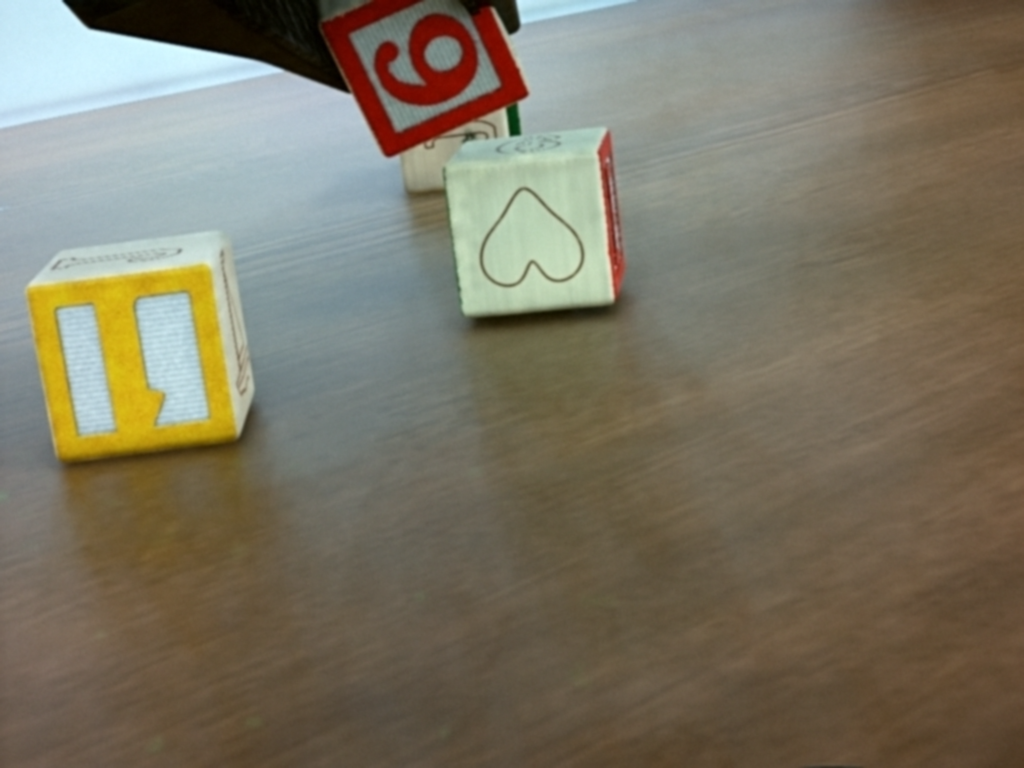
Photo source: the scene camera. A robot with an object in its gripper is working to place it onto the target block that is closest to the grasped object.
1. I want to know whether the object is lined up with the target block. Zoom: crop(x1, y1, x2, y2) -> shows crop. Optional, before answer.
crop(200, 0, 690, 490)
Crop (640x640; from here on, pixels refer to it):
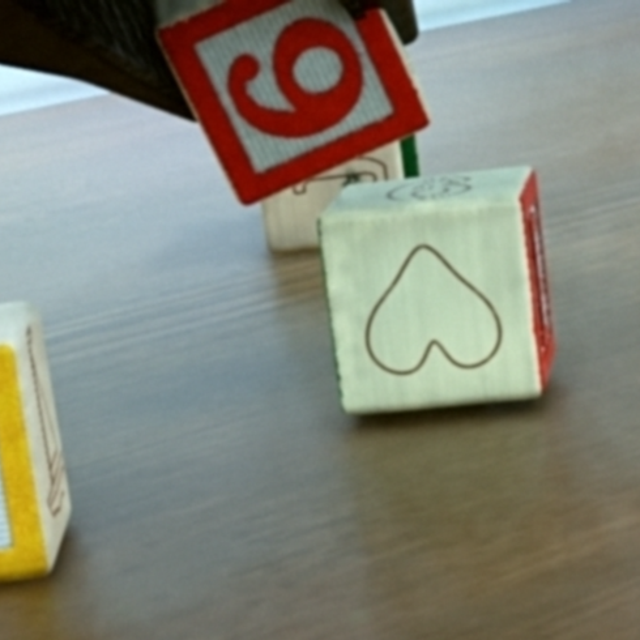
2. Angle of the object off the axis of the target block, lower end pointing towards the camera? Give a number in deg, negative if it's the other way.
-18
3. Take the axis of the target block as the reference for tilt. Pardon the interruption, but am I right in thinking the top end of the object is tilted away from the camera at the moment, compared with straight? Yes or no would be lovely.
No
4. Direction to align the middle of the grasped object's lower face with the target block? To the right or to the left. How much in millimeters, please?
14 mm right
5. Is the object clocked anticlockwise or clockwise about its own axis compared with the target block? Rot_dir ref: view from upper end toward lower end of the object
anticlockwise
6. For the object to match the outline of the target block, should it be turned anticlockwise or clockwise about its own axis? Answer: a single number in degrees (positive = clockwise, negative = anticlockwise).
9
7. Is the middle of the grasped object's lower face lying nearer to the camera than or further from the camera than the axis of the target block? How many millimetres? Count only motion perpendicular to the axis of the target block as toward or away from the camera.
2 mm nearer
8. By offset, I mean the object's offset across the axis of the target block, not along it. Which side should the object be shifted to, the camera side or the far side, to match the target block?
The far side, 2 mm.
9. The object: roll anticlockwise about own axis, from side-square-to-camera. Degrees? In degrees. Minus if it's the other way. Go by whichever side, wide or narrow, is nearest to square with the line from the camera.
-4
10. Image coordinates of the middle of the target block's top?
[428, 188]
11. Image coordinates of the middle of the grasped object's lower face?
[328, 129]
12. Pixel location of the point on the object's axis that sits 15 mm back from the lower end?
[286, 42]
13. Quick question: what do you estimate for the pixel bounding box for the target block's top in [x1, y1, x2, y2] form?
[314, 163, 534, 215]
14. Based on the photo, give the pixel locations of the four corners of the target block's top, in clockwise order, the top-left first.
[342, 184], [534, 163], [521, 193], [314, 215]
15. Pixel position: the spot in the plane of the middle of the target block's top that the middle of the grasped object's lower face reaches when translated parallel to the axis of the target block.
[337, 202]
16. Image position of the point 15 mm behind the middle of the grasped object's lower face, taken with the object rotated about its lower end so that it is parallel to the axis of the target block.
[314, 27]
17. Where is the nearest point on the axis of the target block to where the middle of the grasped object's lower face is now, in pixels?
[419, 116]
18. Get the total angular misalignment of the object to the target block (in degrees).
24
